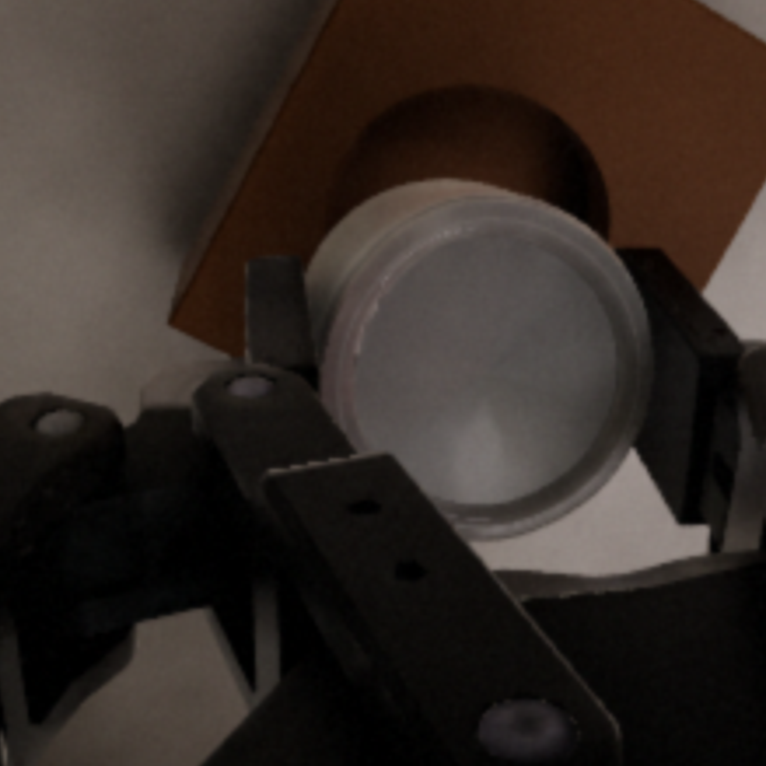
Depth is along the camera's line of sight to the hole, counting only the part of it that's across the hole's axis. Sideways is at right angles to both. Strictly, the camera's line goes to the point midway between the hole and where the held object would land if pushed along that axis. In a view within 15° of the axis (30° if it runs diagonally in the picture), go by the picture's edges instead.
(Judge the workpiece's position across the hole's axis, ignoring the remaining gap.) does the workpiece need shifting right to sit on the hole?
yes

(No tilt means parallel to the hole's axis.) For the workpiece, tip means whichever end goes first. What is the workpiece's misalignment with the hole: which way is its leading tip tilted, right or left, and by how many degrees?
Left, 4 degrees

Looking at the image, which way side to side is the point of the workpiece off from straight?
Left

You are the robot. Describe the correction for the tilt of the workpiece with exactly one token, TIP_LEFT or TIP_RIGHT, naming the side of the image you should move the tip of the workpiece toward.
TIP_RIGHT

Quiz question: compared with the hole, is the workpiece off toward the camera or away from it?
Away from it

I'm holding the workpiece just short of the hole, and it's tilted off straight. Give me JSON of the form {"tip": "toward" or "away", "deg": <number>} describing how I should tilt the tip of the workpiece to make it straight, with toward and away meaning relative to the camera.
{"tip": "toward", "deg": 6}

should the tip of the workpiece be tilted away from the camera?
no
